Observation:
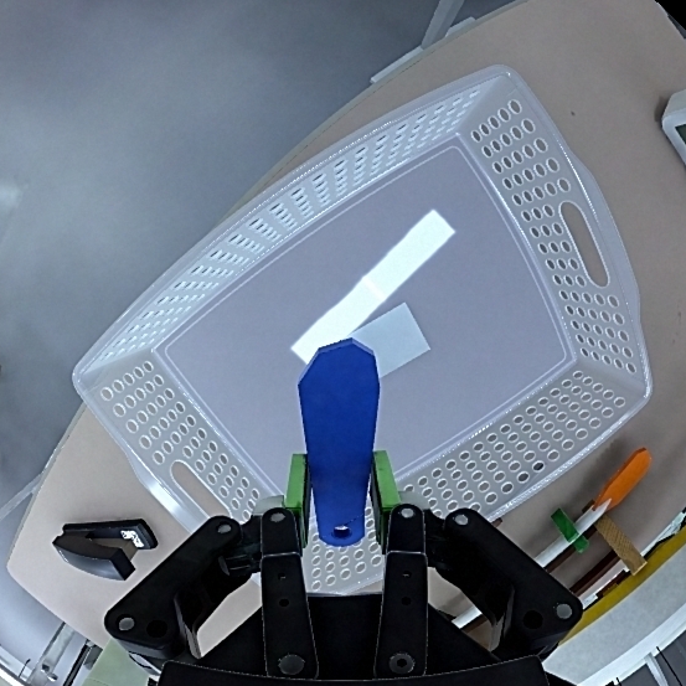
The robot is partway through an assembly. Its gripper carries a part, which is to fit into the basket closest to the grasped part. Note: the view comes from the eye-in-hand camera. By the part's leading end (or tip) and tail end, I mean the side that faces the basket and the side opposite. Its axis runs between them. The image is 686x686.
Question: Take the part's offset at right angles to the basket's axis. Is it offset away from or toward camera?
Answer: Away
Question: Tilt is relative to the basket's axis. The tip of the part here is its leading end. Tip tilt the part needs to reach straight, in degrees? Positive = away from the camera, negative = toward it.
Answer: +7°
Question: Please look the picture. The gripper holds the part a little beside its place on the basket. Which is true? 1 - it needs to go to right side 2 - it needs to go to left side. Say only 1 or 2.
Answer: 1
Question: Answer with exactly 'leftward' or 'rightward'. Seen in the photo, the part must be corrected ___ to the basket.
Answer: rightward
